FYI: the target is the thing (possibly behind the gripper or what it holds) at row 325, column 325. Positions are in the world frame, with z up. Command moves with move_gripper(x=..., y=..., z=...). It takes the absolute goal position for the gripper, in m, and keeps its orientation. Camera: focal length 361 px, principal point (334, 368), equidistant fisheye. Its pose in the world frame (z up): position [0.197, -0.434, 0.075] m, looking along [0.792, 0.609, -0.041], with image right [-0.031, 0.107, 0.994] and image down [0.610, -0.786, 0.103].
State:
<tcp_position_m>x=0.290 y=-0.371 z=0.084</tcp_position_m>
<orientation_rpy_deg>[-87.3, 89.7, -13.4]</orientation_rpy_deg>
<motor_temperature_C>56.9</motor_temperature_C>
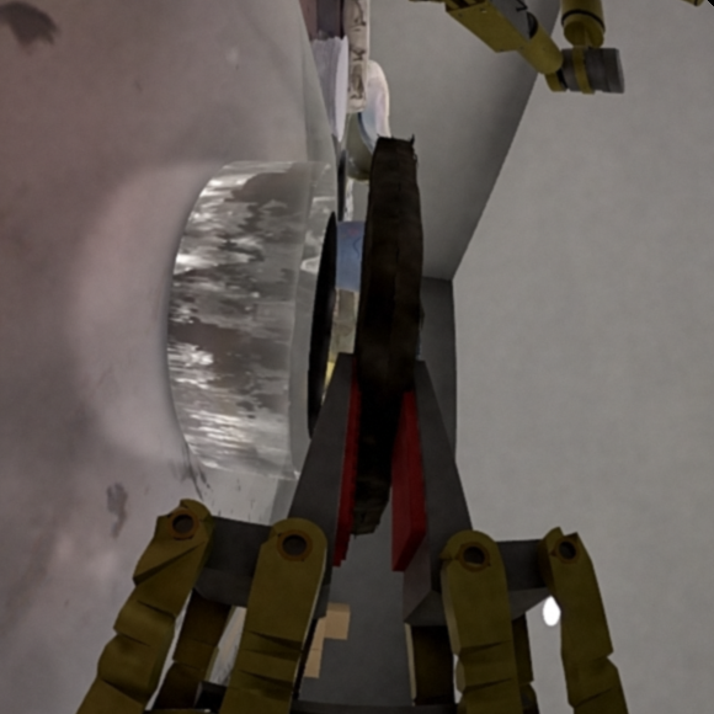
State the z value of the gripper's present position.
0.084
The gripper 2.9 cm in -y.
move_gripper(x=0.290, y=-0.400, z=0.084)
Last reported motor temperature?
56.9 C
